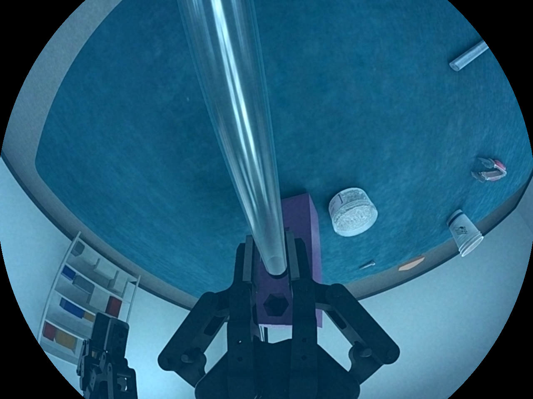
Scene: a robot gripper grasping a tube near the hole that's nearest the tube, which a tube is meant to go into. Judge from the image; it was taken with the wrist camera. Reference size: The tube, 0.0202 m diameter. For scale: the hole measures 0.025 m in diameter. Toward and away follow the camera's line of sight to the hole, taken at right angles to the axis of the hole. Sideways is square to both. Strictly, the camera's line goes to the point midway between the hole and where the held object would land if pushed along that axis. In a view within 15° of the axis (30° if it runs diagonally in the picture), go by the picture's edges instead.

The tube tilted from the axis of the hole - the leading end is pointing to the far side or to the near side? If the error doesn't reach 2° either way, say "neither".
far side

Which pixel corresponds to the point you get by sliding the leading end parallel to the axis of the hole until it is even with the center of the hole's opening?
(278, 267)

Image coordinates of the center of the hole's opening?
(278, 267)

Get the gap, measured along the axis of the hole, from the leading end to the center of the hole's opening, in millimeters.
6

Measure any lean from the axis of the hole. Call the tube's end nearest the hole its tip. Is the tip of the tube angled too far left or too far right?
Too far left

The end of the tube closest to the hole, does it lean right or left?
It leans left.

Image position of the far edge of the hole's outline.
(271, 259)

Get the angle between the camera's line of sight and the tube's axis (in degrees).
19.8

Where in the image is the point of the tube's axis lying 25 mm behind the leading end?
(273, 255)

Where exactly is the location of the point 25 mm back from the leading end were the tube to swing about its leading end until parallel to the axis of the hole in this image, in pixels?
(264, 253)

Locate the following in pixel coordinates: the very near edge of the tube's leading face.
(283, 272)

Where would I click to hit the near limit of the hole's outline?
(286, 274)

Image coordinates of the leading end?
(276, 265)
